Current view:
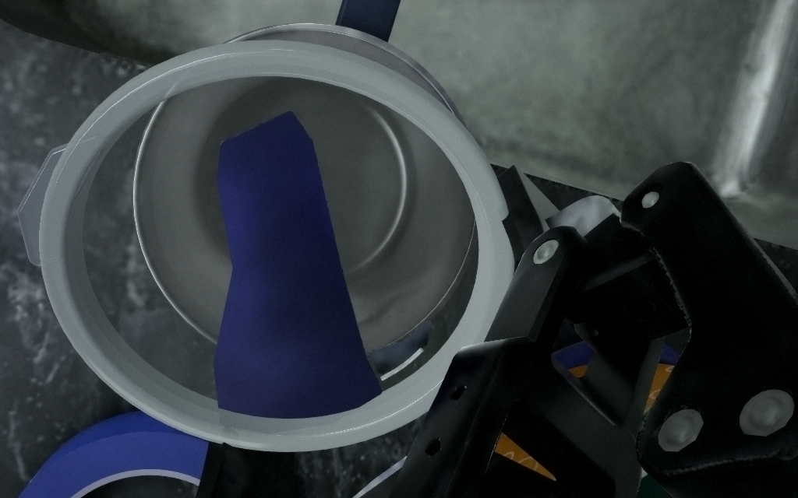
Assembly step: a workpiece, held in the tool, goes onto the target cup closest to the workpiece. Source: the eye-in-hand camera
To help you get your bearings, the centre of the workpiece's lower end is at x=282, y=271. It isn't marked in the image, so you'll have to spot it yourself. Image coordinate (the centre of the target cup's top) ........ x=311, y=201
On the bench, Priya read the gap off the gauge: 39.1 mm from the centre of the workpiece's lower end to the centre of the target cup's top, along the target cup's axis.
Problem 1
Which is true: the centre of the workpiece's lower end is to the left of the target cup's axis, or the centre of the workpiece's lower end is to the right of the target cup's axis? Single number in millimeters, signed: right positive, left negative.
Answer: -6

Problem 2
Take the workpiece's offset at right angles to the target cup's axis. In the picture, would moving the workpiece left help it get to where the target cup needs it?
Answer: No

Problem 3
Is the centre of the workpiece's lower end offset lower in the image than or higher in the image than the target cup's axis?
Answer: Lower

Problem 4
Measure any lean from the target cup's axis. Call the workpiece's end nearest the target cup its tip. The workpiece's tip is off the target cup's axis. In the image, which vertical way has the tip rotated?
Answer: Up

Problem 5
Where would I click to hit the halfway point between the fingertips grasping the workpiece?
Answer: x=384, y=296

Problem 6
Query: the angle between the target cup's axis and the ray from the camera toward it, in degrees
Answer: 4°

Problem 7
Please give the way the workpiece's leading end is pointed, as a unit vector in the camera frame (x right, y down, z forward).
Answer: [-0.04, -0.50, 0.87]

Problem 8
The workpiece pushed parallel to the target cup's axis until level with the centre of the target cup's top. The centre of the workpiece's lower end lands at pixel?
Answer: x=286, y=248

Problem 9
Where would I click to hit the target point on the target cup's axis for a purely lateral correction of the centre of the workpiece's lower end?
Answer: x=312, y=214
